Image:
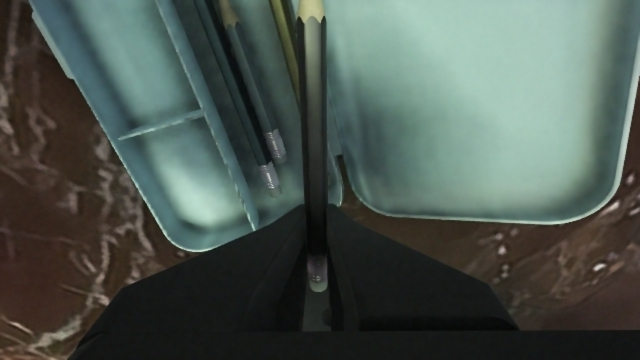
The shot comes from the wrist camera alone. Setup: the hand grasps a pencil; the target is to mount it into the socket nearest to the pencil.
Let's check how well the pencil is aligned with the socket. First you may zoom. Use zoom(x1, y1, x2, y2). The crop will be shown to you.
zoom(240, 200, 400, 360)
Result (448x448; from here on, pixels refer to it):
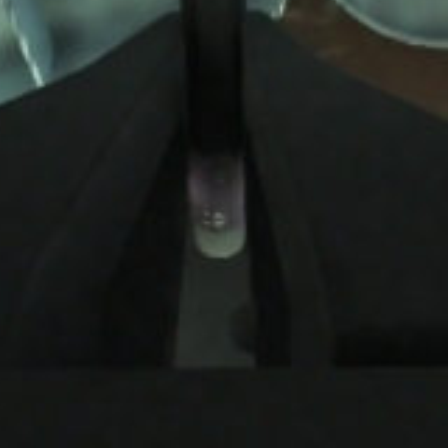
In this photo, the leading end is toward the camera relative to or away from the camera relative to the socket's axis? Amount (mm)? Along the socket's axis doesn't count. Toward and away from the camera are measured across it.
Toward, 2 mm
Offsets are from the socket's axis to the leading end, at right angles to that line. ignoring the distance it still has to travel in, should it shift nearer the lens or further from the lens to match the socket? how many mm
further from the lens, 2 mm
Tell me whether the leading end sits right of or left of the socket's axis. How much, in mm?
Left, 2 mm
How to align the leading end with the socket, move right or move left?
Right
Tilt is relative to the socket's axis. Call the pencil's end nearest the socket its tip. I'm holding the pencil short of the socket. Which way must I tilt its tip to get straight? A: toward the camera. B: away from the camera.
A
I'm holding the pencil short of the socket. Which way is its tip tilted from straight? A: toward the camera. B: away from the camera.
B
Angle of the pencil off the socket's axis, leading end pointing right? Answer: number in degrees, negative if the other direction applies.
-11
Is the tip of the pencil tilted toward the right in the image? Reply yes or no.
no
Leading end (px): x=220, y=242
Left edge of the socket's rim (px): x=227, y=335
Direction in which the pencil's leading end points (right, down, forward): [0.02, 0.89, 0.45]
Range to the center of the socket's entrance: 14.5 cm
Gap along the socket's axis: 20 mm
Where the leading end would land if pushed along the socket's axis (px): x=250, y=339
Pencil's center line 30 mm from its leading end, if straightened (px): x=166, y=66
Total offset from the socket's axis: 3 mm
